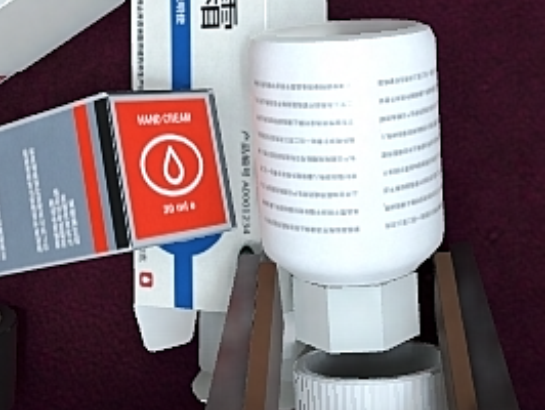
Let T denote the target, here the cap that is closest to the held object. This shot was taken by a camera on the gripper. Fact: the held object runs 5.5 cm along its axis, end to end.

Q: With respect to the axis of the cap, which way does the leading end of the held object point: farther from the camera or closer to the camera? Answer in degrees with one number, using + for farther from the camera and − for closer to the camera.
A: 9.2

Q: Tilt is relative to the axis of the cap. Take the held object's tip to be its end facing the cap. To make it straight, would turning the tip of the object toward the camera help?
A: Yes

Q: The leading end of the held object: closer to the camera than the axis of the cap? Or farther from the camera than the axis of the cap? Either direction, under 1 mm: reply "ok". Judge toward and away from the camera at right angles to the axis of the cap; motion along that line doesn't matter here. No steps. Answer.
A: Farther

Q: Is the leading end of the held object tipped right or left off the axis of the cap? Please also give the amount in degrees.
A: 0.0 degrees
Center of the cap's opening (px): [373, 359]
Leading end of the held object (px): [358, 327]
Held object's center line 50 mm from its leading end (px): [342, 57]
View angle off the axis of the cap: 75.5 degrees
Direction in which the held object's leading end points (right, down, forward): [0.06, 0.99, 0.11]
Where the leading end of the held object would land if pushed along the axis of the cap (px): [359, 356]
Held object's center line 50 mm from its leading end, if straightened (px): [342, 55]
